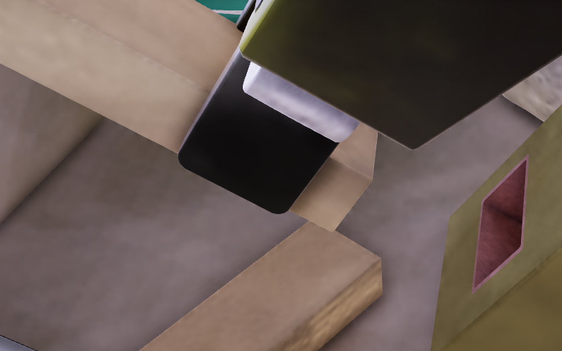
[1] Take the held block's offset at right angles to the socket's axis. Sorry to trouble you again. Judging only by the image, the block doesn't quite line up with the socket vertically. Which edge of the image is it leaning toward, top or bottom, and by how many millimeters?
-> Bottom, 5 mm

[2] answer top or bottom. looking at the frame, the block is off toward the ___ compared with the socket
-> bottom

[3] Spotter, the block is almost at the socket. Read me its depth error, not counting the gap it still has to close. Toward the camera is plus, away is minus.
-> +2 mm

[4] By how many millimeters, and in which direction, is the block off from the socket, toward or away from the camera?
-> 2 mm toward the camera
